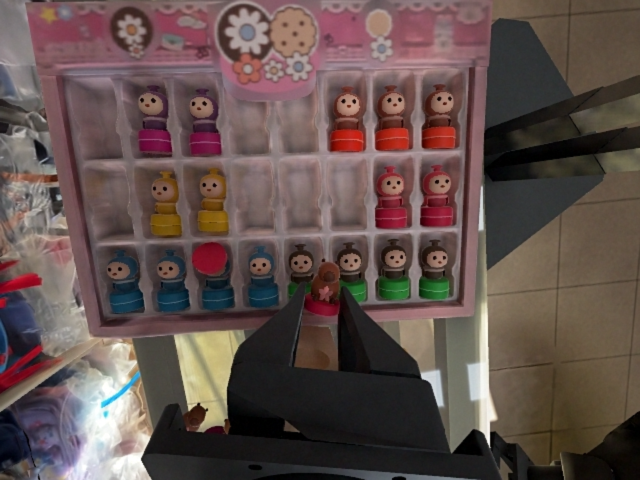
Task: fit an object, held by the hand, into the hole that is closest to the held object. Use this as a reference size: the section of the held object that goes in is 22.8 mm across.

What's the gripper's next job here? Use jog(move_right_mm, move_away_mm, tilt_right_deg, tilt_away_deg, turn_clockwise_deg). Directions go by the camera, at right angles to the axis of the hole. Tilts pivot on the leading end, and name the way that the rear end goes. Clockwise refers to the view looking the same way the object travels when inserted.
jog(-2.9, 2.5, -4, 1, 0)
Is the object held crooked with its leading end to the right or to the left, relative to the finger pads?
left
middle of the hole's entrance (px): (309, 358)
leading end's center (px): (320, 308)
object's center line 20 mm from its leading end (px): (327, 277)
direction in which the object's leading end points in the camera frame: [-0.19, 0.97, 0.17]
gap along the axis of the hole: 35.8 mm
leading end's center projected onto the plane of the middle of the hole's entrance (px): (313, 361)
